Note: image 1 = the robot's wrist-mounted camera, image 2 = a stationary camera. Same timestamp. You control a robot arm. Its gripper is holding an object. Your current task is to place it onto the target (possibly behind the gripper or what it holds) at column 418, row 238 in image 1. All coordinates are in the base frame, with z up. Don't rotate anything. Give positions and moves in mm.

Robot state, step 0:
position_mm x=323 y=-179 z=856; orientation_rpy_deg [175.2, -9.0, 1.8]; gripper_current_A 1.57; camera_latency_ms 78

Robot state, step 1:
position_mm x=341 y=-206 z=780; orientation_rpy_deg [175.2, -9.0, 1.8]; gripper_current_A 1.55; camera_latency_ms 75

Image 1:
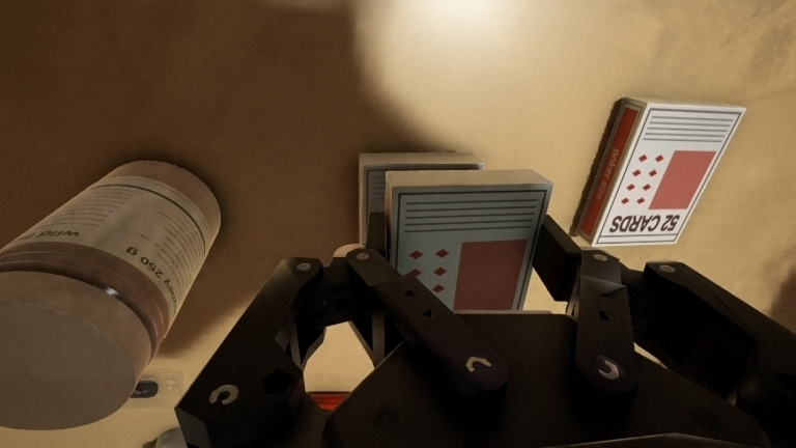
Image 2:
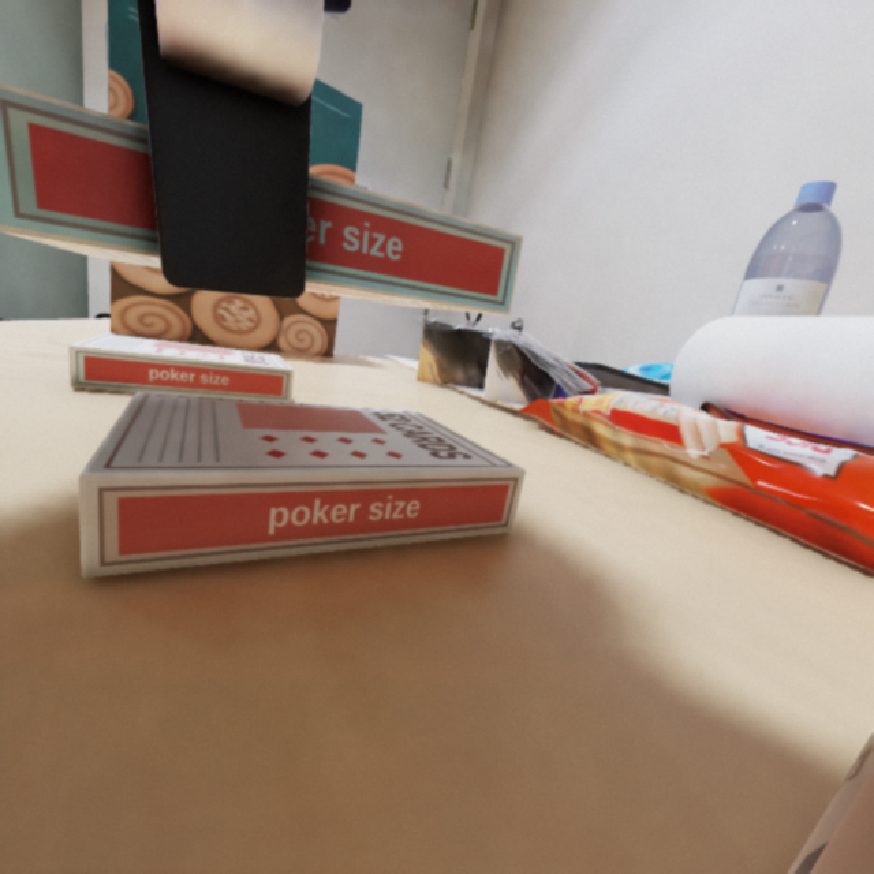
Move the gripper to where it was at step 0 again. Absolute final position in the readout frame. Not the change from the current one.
x=323 y=-179 z=856
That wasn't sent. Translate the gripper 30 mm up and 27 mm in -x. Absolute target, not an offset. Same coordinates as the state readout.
x=314 y=-206 z=810
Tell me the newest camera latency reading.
75 ms
